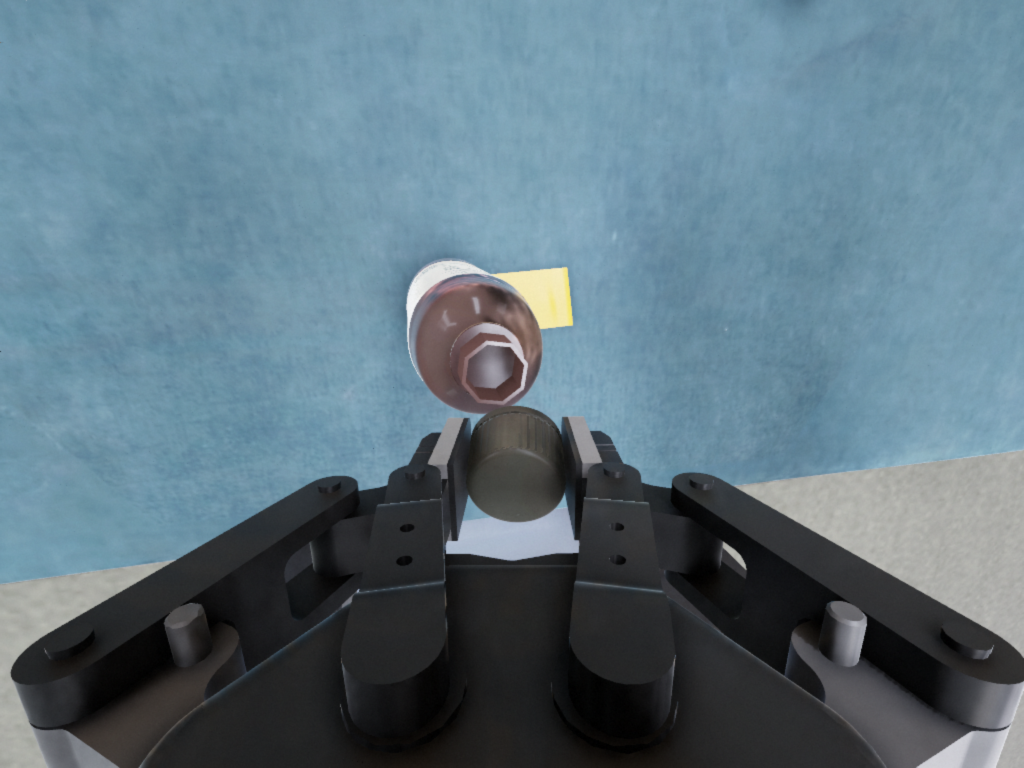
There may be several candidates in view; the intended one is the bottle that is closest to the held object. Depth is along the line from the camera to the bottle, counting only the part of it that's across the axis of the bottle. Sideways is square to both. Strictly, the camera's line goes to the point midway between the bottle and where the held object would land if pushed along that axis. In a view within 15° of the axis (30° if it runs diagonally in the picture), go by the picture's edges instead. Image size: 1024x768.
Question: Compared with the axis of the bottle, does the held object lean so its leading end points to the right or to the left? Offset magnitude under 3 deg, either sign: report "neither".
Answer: right
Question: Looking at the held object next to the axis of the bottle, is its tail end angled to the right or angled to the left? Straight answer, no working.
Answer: left
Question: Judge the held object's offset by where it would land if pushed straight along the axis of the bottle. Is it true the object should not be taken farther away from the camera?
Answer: Yes
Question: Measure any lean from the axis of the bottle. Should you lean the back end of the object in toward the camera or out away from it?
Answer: toward
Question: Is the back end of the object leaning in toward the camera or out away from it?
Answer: away
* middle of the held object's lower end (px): (516, 444)
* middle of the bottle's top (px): (495, 373)
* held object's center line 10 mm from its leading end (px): (516, 466)
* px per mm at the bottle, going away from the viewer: 2.6
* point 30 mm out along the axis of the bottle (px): (512, 399)
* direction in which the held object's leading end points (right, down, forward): [0.02, -0.55, 0.83]
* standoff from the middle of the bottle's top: 27.9 mm
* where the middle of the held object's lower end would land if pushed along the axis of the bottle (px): (500, 414)
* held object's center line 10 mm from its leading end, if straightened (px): (523, 457)
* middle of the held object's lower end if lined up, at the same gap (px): (511, 397)
